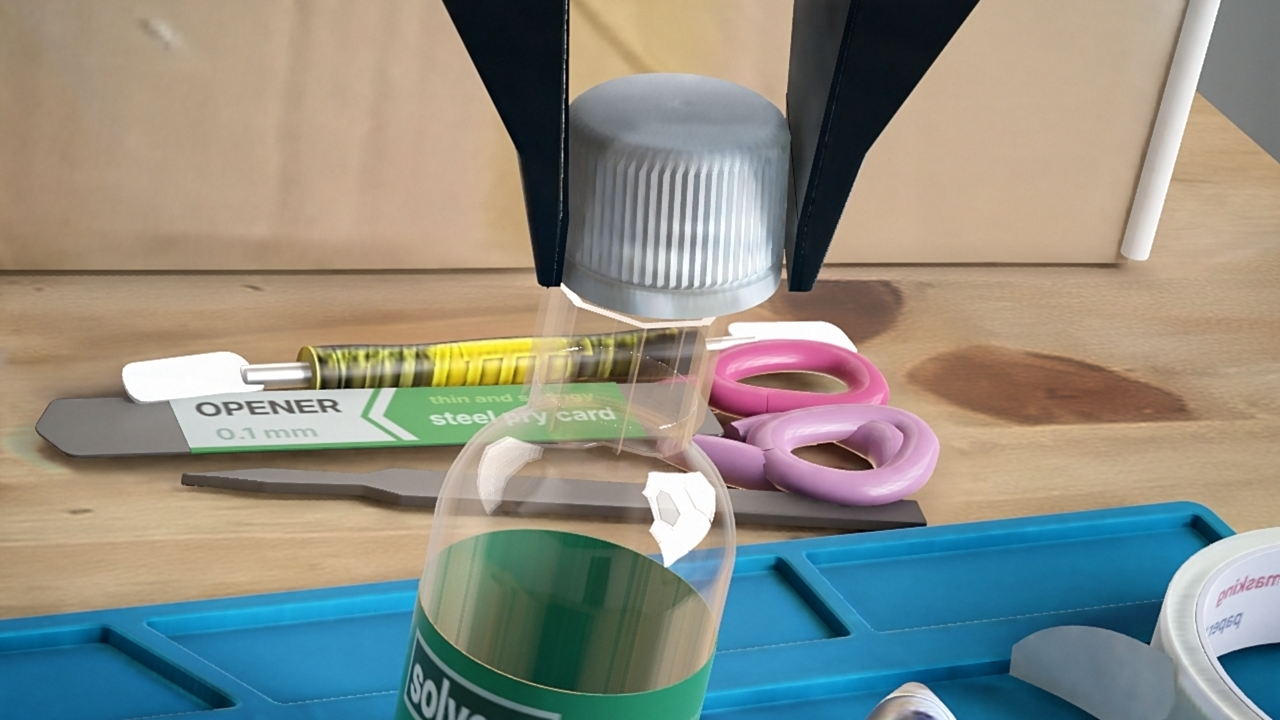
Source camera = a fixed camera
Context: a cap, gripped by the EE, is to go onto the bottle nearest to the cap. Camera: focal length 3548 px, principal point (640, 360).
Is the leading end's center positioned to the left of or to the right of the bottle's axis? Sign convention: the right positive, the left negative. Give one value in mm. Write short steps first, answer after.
Leading end at (667, 269), bottle at (639, 284)
Gap along the axis ≈ 5.4 mm
Pushed straight on, it lands at (660, 303)
Its miss has a component of 24.9 px to the right
Scale that way ≈ 7.11 px/mm
Offset = 24.9 / 7.11 = 3.5 mm
=> 3.5
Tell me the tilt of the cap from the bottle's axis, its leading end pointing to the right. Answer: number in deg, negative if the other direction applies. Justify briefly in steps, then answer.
Leading end at (667, 269)
20 mm back along its center line: (675, 137)
If it were straight, that would be at (696, 140)
The difference has a component of 20.9 px to the left
At about 7.31 px/mm, that's 20.9 / 7.31 = 2.9 mm
Its top leans asin(2.9 / 20) = 8° that way, so its leading end points to the right
=> 8
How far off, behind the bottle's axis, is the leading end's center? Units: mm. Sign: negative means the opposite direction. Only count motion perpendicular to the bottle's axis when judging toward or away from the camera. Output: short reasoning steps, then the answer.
Leading end at (667, 269), bottle at (639, 284)
Gap along the axis ≈ 5.4 mm
Pushed straight on, it lands at (660, 303)
Its miss has a component of 14.4 px toward the viewer
Scale that way ≈ 3.11 px/mm
Offset = 14.4 / 3.11 = 4.6 mm
=> -4.6
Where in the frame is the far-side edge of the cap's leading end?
(677, 223)
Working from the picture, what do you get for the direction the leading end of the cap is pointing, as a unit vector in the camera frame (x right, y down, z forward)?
[-0.05, 0.89, 0.45]
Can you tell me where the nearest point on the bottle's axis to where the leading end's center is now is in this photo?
(646, 250)
